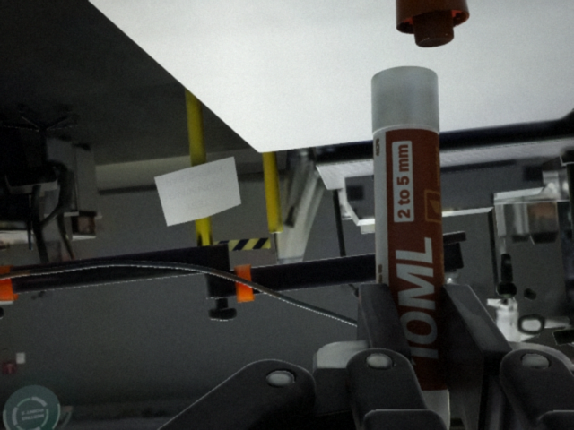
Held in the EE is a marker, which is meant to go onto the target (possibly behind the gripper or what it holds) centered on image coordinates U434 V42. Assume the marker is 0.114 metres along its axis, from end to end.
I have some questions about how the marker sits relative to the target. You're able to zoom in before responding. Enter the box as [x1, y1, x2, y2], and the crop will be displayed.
[290, 0, 520, 230]
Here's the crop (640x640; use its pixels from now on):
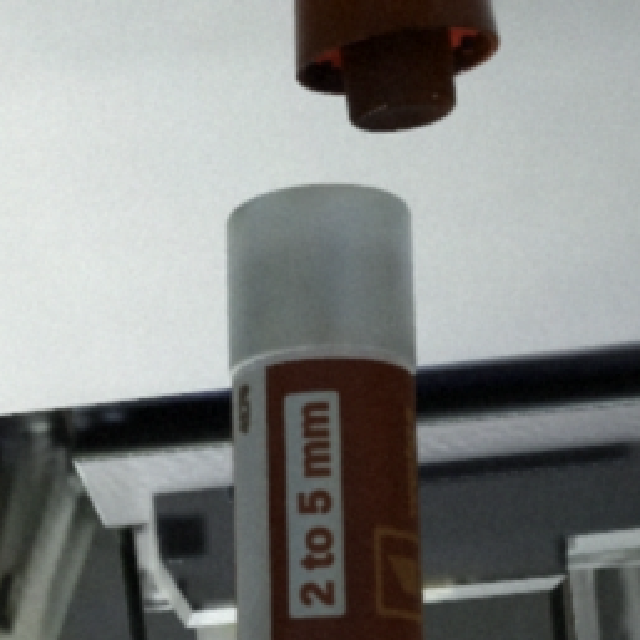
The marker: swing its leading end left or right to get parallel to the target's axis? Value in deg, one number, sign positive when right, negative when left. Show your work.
Leading end at x=317, y=218
30 mm back along its center line: x=326, y=518
If it were straight, that would be at x=351, y=523
The difference has a component of 23.1 px left
At about 10.65 px/mm, that's 23.1 / 10.65 = 2.2 mm
Its rear end leans asin(2.2 / 30) = 4° that way, so its leading end points right
=> -4
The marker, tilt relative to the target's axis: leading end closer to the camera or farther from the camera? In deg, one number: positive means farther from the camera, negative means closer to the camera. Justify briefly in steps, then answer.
If it were straight, the marker would be seen about 77° from end-on
It's seen about 68° from end-on
Its rear end leans 77 - 68 = 9° closer to the camera, so its leading end points farther from the camera
=> 9
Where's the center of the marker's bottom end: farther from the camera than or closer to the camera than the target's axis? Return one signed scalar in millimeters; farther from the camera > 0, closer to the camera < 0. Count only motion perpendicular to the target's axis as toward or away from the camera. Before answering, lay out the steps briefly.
Leading end at x=317, y=218, target at x=403, y=118
Gap along the axis ≈ 7.4 mm
Pushed straight on, it lands at x=309, y=144
Its miss has a component of 10.5 px farther from the camera
Scale that way ≈ 2.86 px/mm
Offset = 10.5 / 2.86 = 3.7 mm
=> 3.7
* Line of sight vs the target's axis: 74°
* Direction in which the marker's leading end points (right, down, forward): [0.01, -0.98, 0.18]
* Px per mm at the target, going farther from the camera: 3.0
